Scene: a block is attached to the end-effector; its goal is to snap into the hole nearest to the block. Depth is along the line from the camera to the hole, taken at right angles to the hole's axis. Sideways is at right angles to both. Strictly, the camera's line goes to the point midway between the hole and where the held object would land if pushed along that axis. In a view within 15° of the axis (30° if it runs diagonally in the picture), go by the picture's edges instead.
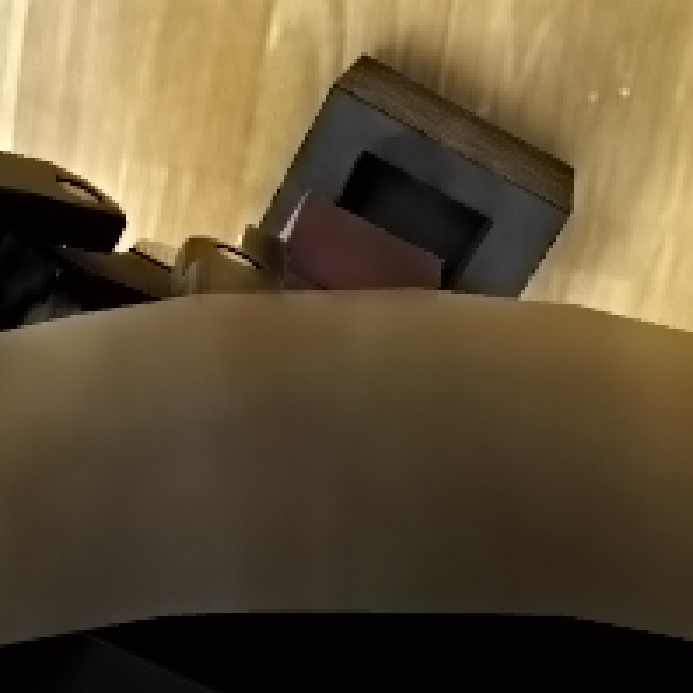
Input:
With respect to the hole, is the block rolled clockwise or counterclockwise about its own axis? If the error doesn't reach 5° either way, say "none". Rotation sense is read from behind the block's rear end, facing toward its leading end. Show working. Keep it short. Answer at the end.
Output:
Across its leading end, its midline runs from (274, 244) to (406, 314)
Matched to the hole, that would run from (272, 246) to (408, 312)
So it's rolled about 2° clockwise
Answer: none
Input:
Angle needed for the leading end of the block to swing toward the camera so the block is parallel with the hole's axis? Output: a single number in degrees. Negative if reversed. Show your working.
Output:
Leading end at (340, 280)
10 mm back along its center line: (331, 310)
If it were straight, that would be at (327, 303)
The difference has a component of 4.9 px away from the camera
At about 5.5 px/mm, that's 4.9 / 5.5 = 0.9 mm
Its rear end leans asin(0.9 / 10) = 5° that way, so its leading end points toward the camera
Answer: -5
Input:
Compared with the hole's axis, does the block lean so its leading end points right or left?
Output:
left
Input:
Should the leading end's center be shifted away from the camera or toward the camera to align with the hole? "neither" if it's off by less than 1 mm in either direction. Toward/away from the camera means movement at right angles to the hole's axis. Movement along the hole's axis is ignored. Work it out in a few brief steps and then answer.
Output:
Leading end at (340, 280), hole at (394, 244)
Gap along the axis ≈ 12.5 mm
Pushed straight in, it lands at (355, 254)
Its miss has a component of 26.2 px away from the camera
Scale that way ≈ 5.14 px/mm
Offset = 26.2 / 5.14 = 5.1 mm
Answer: toward
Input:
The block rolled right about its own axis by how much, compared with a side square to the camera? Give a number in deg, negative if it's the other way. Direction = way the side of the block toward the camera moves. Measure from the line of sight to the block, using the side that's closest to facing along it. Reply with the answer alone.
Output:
14
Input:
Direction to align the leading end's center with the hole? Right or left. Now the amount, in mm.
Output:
5.2 mm right
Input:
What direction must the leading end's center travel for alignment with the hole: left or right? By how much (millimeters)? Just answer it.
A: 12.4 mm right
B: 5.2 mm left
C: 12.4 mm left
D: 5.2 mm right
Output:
D
